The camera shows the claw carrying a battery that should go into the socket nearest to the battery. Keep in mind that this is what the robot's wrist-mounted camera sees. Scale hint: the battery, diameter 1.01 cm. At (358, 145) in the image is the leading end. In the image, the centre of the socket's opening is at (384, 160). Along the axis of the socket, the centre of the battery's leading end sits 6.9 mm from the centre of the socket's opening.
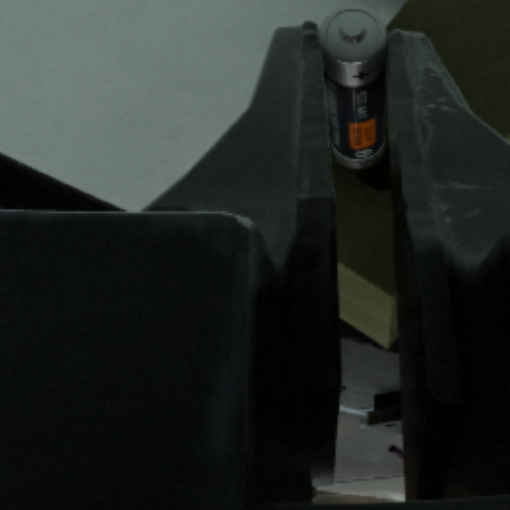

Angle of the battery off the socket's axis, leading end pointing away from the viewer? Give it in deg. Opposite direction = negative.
4
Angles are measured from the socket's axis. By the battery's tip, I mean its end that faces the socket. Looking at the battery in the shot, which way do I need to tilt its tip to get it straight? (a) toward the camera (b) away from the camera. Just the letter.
a
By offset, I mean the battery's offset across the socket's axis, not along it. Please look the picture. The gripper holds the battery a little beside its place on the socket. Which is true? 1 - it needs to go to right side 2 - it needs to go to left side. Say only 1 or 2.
1
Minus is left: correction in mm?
5.0 mm
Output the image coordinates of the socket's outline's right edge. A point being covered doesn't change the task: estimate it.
(417, 160)
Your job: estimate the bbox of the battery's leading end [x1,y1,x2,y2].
[331, 121, 385, 170]
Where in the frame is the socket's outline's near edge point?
(384, 190)
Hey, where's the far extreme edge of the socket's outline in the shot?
(384, 131)
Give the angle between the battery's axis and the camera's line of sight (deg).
23
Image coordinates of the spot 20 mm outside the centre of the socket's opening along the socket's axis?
(386, 109)
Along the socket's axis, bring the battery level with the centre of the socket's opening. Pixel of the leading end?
(358, 161)
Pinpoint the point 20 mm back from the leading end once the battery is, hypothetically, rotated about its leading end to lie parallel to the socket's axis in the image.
(357, 91)
